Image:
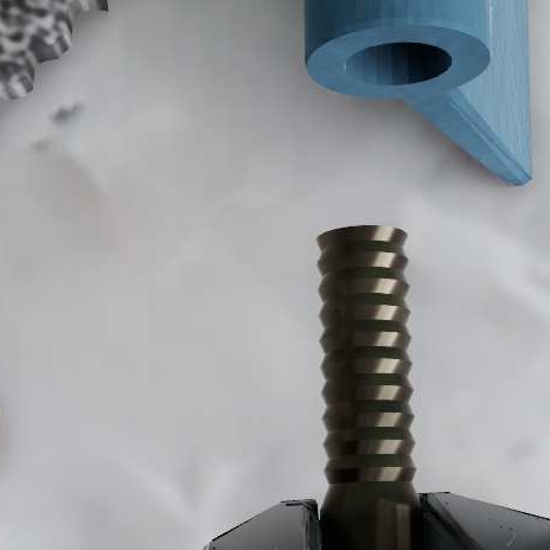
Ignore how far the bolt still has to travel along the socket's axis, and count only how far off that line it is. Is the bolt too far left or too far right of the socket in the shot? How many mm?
Left, 3.6 mm

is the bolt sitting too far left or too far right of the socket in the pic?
too far left

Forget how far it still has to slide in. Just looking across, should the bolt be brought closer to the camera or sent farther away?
farther away

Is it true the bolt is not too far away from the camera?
Yes

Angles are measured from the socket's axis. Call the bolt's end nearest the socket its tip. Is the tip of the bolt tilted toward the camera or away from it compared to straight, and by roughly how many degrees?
Away from the camera, 1.6°

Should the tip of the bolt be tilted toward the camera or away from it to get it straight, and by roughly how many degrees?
Toward the camera, 1.6°

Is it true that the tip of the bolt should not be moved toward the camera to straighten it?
No
